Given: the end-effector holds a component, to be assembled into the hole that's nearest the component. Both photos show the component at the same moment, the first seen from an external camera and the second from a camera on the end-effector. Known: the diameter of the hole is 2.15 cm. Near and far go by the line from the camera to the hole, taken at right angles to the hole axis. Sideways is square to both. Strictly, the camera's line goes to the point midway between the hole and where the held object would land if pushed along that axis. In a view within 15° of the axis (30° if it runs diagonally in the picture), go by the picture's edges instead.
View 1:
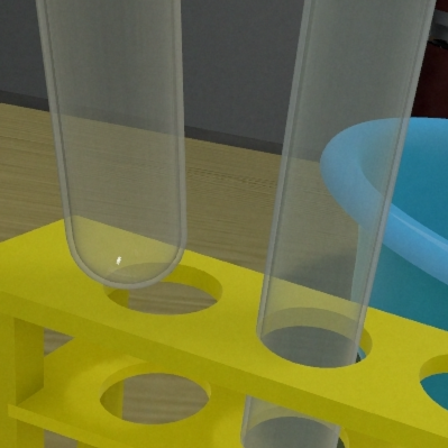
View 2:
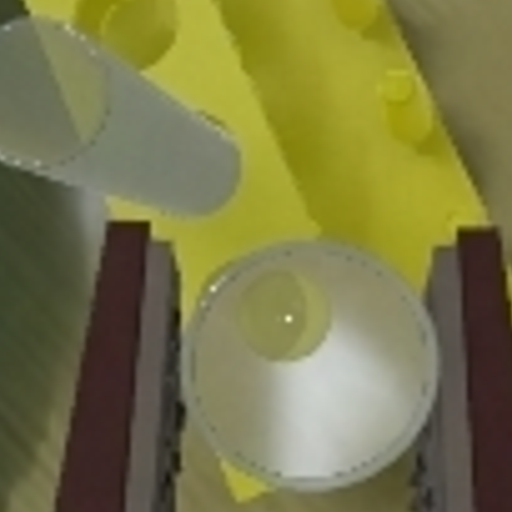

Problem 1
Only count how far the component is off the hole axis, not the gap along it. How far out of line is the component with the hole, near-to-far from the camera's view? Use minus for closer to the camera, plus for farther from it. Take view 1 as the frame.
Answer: -3.2 mm

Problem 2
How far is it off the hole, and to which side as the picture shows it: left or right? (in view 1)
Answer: 5.7 mm to the left

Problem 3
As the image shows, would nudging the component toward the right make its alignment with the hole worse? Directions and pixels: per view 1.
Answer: No

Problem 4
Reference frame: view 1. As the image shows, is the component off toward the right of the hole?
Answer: No

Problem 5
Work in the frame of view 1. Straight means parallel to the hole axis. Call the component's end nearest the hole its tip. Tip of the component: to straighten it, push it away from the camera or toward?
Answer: Toward

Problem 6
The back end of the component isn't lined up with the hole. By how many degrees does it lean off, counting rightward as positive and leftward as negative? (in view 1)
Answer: -6°
